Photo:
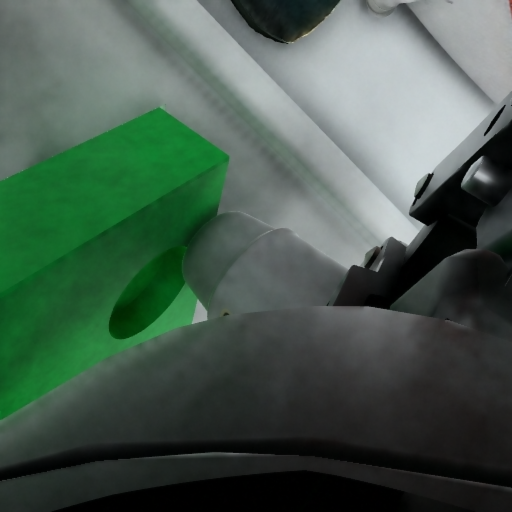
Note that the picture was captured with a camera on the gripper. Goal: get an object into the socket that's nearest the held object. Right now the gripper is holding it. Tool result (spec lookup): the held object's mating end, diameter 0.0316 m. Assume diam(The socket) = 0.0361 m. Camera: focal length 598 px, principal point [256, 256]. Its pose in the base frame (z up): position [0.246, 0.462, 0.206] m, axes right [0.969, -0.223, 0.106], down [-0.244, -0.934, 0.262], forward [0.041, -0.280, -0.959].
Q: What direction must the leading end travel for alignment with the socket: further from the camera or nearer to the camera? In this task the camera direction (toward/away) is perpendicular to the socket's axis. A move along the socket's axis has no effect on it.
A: Nearer
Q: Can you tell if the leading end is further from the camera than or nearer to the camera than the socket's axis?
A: Further
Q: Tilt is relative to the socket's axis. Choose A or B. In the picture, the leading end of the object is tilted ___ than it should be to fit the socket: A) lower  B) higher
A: B
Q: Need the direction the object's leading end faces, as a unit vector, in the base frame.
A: [-0.54, 0.59, -0.60]
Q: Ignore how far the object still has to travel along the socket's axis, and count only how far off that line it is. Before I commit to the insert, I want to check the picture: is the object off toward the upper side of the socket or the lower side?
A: It's off toward the upper side in the picture.
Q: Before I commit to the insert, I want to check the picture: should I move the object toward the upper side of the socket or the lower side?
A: Move it toward the lower side in the picture.
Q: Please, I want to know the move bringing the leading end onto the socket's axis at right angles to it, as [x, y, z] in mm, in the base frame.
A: [-19.3, -11.5, 8.0]
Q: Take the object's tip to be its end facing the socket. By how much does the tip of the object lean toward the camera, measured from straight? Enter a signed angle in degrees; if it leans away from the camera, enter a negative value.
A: -5°
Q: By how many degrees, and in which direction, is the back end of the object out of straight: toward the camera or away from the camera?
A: 5°, toward the camera
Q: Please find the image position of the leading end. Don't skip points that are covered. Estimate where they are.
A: [208, 242]
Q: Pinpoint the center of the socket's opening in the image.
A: [152, 293]
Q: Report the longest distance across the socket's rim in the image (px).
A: 117 px
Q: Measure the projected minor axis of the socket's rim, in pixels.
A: 45 px
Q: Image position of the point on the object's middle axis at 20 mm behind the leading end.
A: [253, 279]
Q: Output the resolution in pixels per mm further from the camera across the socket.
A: 1.3
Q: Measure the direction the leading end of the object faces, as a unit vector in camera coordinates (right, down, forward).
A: [-0.72, -0.58, 0.39]
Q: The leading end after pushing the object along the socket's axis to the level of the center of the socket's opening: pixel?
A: [202, 237]
